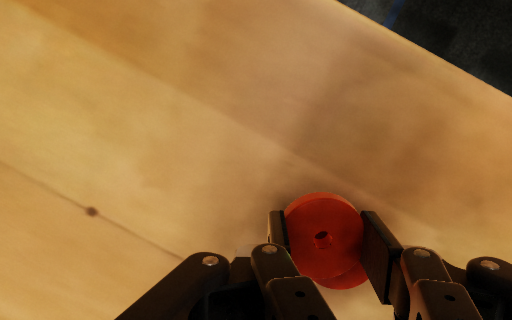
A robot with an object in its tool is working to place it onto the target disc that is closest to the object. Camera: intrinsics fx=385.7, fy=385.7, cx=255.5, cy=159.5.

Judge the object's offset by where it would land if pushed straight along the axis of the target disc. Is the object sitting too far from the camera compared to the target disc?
No

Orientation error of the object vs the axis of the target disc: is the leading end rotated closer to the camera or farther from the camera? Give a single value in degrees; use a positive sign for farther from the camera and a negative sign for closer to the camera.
-2
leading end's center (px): (319, 231)
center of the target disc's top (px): (339, 254)
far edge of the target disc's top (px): (346, 290)
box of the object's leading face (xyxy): [277, 191, 361, 268]
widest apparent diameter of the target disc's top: 82 px
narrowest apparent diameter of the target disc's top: 74 px
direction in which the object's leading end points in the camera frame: [0.00, -0.24, 0.97]
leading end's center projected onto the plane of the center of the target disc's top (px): (318, 226)
